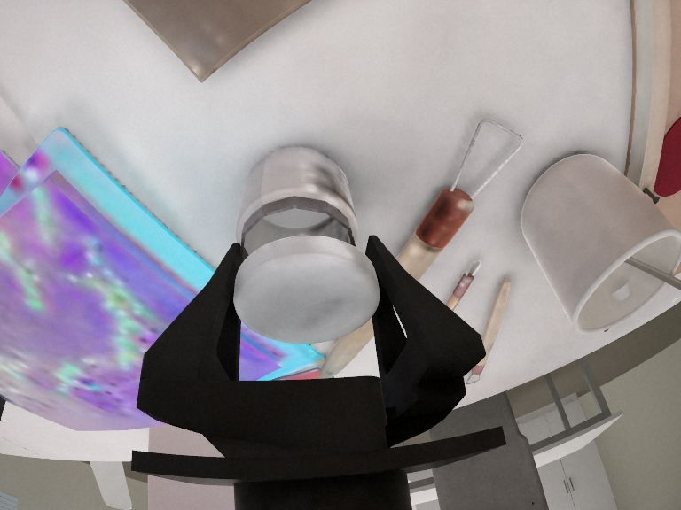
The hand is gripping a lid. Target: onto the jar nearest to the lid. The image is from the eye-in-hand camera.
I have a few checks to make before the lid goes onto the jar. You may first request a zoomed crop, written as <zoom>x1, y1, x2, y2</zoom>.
<zoom>190, 100, 450, 360</zoom>
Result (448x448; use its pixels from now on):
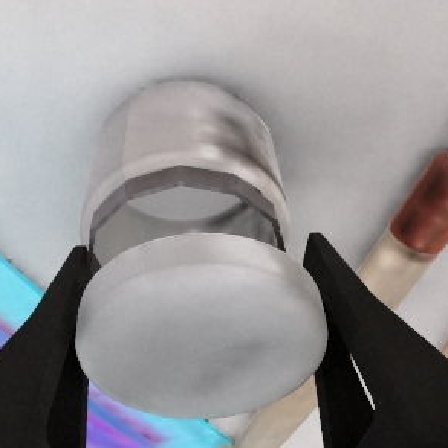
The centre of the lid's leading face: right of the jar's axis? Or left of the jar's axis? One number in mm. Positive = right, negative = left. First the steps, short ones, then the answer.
Leading end at [200, 323], jar at [186, 263]
Gap along the axis ≈ 19.1 mm
Pushed straight on, it lands at [197, 269]
Its miss has a component of 11.5 px right
Scale that way ≈ 3.72 px/mm
Offset = 11.5 / 3.72 = 3.1 mm
So: 3.1
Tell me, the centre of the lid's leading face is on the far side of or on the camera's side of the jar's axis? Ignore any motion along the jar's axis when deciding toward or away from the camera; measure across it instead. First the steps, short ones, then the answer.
Leading end at [200, 323], jar at [186, 263]
Gap along the axis ≈ 19.1 mm
Pushed straight on, it lands at [197, 269]
Its miss has a component of 6.0 px away from the camera
Scale that way ≈ 2.66 px/mm
Offset = 6.0 / 2.66 = 2.3 mm
So: Far side
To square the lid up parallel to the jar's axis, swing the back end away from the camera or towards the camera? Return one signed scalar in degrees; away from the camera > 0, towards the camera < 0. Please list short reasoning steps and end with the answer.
Leading end at [200, 323]
10 mm back along its center line: [202, 355]
If it were straight, that would be at [202, 354]
The difference has a component of 0.5 px away from the camera
At about 2.54 px/mm, that's 0.5 / 2.54 = 0.2 mm
Its back end leans asin(0.2 / 10) = 1° that way, so its leading end points towards the camera
So: -1
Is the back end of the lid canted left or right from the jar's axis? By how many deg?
0 degrees
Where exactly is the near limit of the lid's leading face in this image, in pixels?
[198, 232]
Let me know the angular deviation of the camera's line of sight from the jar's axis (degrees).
44 degrees
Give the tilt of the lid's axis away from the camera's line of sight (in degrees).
51 degrees
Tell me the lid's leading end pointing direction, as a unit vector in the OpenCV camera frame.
[-0.11, -0.71, 0.69]
